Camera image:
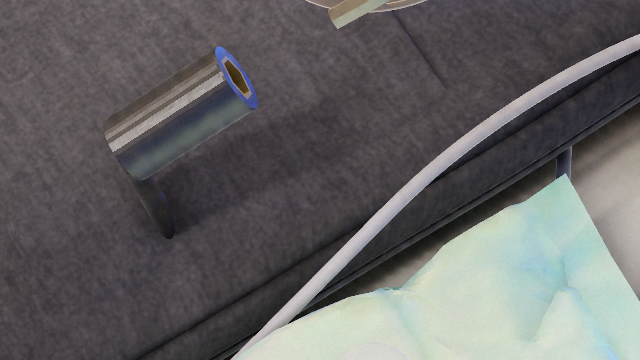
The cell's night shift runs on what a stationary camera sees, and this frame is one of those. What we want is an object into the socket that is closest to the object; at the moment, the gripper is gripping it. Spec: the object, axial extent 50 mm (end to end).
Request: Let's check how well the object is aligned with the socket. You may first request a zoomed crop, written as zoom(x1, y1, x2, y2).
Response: zoom(170, 0, 390, 220)
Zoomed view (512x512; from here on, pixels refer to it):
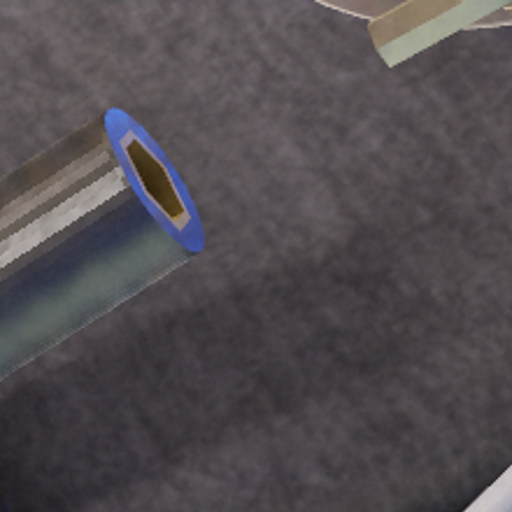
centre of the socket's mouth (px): [155, 180]
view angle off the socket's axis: 74 degrees
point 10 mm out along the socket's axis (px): [235, 128]
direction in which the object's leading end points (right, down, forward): [-0.86, 0.45, 0.26]
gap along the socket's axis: 26 mm
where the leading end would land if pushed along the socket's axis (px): [166, 181]
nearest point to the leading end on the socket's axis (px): [369, 42]
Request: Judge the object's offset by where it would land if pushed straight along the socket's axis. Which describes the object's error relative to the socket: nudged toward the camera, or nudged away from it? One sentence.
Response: It's nudged away from the camera.
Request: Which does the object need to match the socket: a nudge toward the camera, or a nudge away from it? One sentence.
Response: It needs a nudge toward the camera.
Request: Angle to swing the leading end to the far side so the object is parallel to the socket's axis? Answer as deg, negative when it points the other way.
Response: 0
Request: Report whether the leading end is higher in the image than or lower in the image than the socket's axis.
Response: lower
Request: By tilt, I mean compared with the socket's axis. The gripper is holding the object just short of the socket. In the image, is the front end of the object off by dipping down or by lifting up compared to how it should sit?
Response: up
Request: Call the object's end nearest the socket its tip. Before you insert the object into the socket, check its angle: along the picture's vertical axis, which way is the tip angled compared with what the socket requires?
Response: Up
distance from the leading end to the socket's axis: 3 mm
